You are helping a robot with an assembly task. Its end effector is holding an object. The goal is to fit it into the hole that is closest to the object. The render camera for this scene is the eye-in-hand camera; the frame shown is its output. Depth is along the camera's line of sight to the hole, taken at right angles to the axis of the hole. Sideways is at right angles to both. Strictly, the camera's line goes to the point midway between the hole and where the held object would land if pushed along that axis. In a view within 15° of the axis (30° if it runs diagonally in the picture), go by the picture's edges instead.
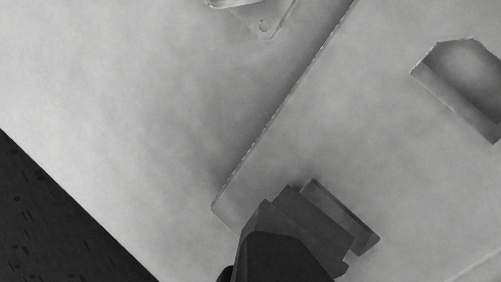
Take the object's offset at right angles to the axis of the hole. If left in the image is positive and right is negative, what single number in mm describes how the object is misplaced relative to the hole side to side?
+4 mm

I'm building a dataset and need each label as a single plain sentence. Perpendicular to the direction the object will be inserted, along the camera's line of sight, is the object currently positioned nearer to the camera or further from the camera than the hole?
It is positioned further from the camera.

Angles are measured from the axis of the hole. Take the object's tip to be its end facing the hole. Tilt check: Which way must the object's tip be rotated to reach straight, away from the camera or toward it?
The tip must be rotated 6° away from the camera.

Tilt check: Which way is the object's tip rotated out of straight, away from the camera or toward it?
The tip is rotated 6° toward the camera.

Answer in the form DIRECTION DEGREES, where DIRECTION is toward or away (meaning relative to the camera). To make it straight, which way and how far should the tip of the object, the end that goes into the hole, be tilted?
away 6

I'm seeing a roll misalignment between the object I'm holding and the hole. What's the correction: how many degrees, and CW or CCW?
3° CW
